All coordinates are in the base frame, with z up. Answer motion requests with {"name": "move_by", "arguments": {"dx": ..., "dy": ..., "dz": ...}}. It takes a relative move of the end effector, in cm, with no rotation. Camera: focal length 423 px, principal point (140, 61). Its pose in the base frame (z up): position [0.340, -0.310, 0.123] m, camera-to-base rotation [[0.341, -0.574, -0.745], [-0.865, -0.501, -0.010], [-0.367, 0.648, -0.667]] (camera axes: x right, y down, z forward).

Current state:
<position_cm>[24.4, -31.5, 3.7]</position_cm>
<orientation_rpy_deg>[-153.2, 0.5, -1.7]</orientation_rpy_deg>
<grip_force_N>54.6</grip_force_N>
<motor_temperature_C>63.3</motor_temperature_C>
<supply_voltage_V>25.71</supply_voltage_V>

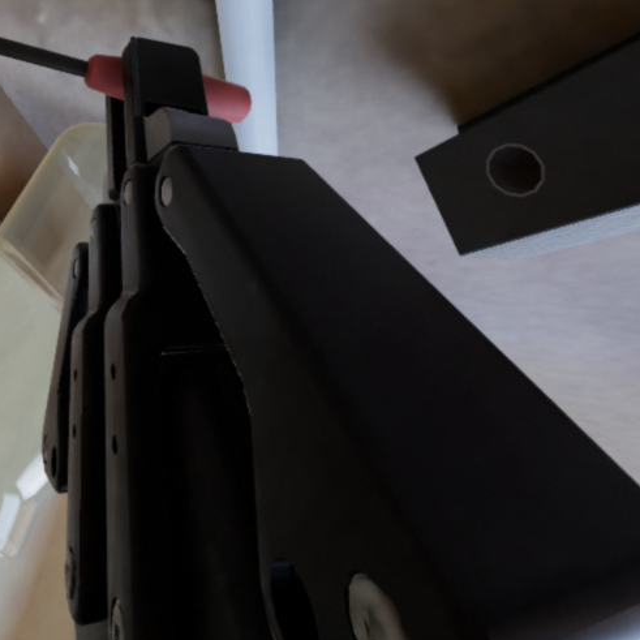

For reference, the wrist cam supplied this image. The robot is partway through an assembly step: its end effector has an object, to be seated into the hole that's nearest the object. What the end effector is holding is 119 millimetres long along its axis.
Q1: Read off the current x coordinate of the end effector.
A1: 24.4 cm
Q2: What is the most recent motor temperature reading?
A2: 63.3 C
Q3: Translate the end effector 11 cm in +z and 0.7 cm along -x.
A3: {"name": "move_by", "arguments": {"dx": -0.7, "dy": 0.0, "dz": 11.0}}
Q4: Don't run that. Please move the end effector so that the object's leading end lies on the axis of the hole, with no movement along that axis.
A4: {"name": "move_by", "arguments": {"dx": 0.2, "dy": -0.3, "dz": 0.7}}
